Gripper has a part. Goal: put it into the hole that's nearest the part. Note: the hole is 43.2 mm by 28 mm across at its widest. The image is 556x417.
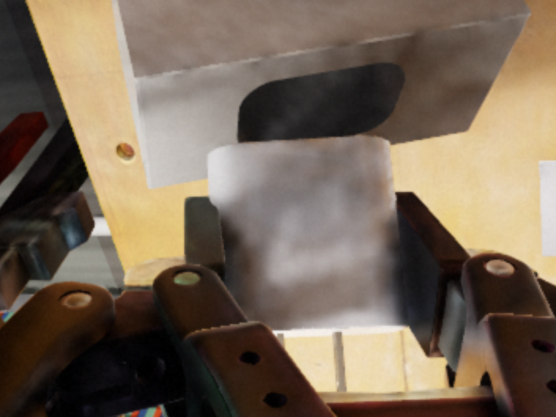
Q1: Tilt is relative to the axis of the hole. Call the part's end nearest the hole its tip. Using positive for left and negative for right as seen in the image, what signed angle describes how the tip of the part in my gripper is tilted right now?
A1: -15°

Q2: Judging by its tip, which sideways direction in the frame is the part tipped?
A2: Right

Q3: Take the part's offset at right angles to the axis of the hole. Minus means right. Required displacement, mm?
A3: -9.3 mm

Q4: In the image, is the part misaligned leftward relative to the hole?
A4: Yes

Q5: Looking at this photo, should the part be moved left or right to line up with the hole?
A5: It should be moved right.

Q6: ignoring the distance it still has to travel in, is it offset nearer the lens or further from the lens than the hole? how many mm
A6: nearer the lens, 7.1 mm

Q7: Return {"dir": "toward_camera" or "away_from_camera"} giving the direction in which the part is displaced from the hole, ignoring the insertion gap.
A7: {"dir": "toward_camera"}

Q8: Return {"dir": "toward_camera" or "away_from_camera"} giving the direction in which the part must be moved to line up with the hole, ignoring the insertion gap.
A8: {"dir": "away_from_camera"}

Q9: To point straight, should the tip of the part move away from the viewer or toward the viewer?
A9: away

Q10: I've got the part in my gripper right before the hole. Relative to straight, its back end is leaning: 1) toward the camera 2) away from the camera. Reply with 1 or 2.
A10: 2

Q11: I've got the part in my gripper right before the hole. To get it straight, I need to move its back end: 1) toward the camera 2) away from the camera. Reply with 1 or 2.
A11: 1
